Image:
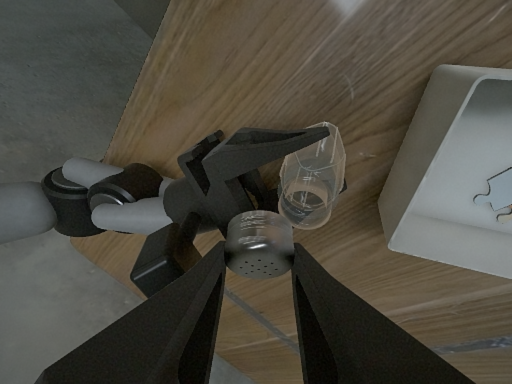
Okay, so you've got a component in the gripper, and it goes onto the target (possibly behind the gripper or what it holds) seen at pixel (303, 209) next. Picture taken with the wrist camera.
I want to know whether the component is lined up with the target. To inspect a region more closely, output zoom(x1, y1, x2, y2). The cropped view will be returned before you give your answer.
zoom(180, 140, 380, 340)
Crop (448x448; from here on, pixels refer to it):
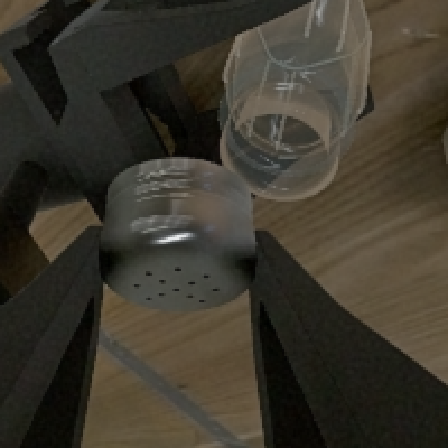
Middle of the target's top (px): (277, 155)
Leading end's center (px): (179, 202)
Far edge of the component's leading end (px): (167, 238)
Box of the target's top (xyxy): [219, 105, 338, 200]
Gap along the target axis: 0.0222 m
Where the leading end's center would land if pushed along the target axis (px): (203, 147)
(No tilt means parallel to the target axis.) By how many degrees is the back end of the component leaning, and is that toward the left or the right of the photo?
17°, toward the right.
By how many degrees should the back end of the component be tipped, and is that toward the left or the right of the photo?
17°, toward the left.
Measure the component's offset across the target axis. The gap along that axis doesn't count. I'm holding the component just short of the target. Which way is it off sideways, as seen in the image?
Left.
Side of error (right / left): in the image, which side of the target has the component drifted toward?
Left
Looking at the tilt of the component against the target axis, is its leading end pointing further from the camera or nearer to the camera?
Nearer
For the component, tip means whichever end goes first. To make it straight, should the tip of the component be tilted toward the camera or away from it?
The tip should be tilted 11° away from the camera.
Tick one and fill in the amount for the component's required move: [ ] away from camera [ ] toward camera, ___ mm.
Toward camera, 5.3 mm
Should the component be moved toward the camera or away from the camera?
toward the camera
